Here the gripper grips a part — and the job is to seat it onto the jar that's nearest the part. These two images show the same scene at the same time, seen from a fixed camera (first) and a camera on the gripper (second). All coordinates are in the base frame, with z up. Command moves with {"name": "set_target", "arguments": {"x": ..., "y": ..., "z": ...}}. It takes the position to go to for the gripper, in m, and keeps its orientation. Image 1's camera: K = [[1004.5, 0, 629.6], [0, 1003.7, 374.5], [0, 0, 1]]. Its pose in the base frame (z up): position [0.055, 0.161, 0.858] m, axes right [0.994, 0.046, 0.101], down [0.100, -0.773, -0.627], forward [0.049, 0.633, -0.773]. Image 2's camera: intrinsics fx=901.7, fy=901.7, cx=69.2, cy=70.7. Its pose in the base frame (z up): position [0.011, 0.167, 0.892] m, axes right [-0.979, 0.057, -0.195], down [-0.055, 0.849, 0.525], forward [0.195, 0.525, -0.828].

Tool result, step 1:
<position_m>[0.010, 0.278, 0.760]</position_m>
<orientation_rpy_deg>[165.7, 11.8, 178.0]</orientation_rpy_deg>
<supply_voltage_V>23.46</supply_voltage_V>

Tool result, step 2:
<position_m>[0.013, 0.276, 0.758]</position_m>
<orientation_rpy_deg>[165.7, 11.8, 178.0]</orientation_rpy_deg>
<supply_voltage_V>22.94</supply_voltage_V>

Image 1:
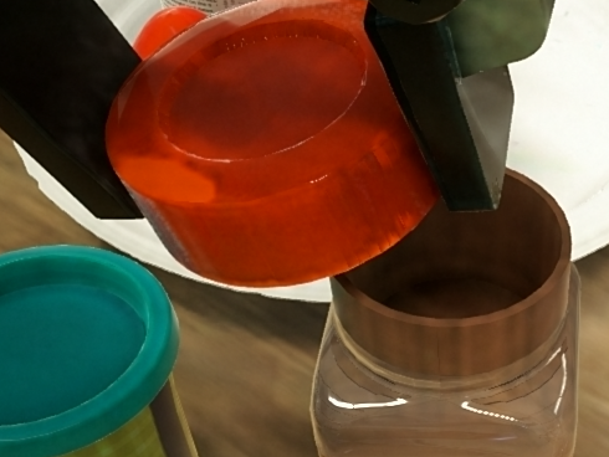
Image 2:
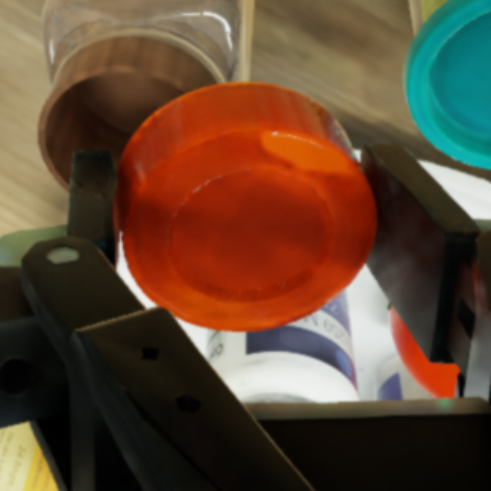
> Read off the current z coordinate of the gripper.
0.758

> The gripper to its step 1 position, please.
{"name": "set_target", "arguments": {"x": 0.010, "y": 0.278, "z": 0.760}}

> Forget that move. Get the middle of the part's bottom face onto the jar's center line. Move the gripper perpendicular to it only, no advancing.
{"name": "set_target", "arguments": {"x": 0.034, "y": 0.275, "z": 0.758}}
